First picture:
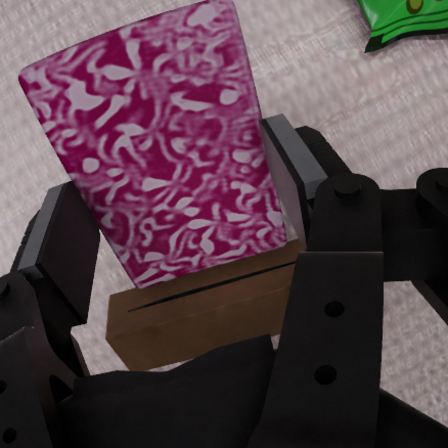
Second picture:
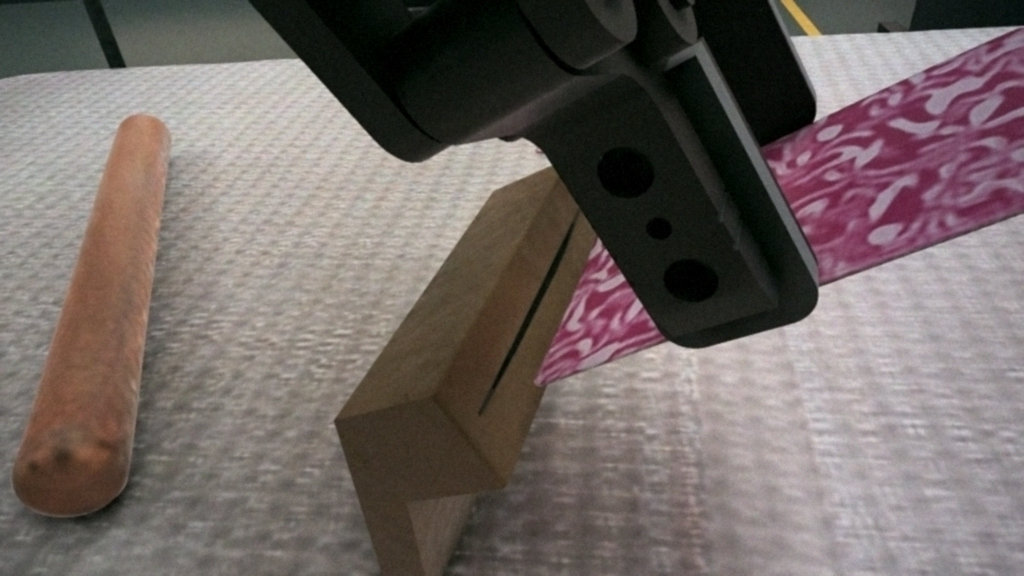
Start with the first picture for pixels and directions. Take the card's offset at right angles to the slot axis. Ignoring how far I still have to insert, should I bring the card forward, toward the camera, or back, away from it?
I should bring it forward.
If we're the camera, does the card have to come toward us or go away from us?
toward us
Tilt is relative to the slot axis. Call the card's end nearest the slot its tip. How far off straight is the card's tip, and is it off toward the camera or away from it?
6°, away from the camera
